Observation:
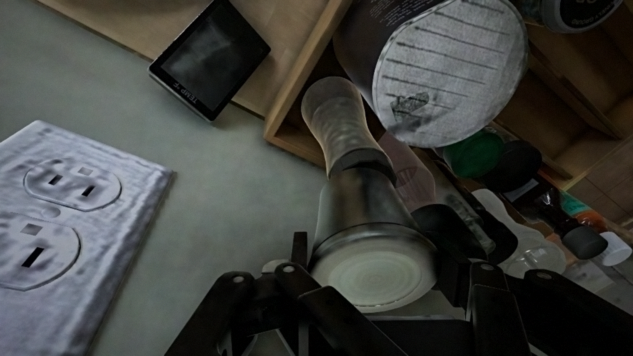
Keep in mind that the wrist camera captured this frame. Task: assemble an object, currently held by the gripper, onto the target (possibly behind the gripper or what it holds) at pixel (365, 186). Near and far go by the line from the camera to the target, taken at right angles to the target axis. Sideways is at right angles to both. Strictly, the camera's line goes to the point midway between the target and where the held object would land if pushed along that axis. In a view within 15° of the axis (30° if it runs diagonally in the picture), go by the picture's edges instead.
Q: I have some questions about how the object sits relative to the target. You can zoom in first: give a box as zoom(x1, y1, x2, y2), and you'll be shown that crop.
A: zoom(270, 120, 450, 300)
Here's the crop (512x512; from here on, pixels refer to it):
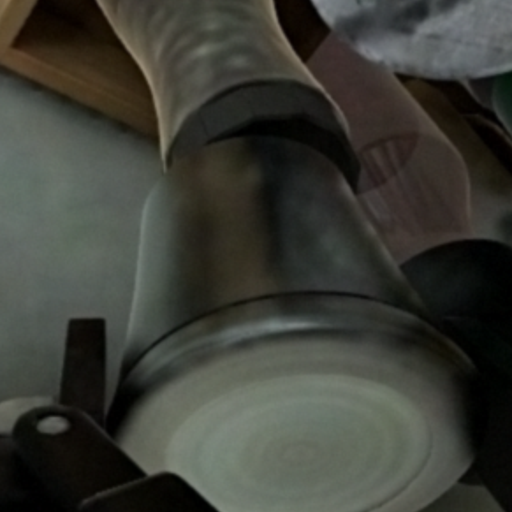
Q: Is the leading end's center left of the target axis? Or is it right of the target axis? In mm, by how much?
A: Left, 7.5 mm
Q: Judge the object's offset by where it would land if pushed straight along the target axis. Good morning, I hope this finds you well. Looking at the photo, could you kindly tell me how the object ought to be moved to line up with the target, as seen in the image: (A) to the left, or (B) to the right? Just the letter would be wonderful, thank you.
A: B
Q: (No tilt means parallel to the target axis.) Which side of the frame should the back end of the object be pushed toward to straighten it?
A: Right
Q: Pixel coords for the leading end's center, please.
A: x=246, y=220
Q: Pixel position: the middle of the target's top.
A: x=270, y=190
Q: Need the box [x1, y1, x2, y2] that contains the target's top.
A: [179, 112, 359, 260]
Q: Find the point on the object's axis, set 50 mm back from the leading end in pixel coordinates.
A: x=284, y=403
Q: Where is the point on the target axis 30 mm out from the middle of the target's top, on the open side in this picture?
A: x=306, y=278
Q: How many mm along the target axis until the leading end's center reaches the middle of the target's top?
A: 8.4 mm
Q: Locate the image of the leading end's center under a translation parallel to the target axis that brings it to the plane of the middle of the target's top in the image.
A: x=238, y=198
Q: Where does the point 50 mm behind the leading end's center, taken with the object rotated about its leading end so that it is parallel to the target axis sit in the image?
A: x=310, y=397
